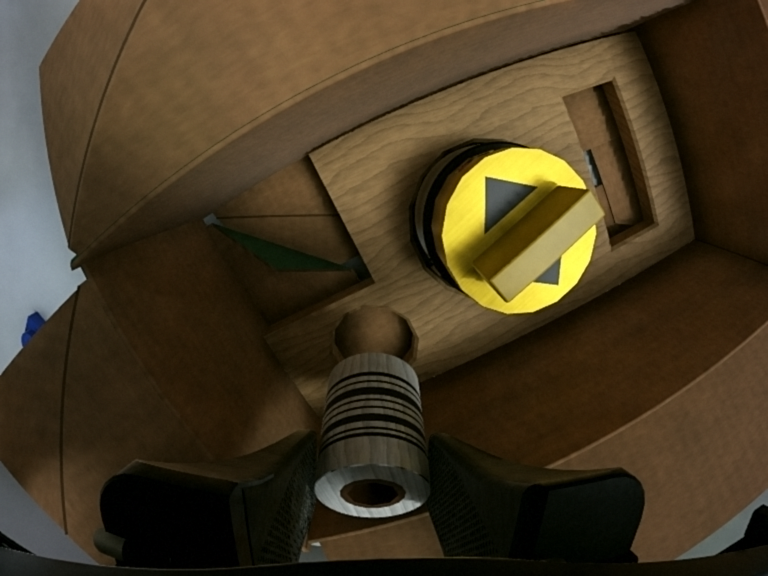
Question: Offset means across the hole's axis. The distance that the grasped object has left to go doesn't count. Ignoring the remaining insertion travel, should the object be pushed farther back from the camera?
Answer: No.
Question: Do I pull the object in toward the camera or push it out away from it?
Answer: Pull it in toward the camera, 2.2 mm.
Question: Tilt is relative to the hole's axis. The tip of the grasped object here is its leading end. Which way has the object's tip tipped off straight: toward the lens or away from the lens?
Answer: Toward the lens, by 11°.
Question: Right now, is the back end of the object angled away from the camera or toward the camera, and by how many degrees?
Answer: Away from the camera, 11 degrees
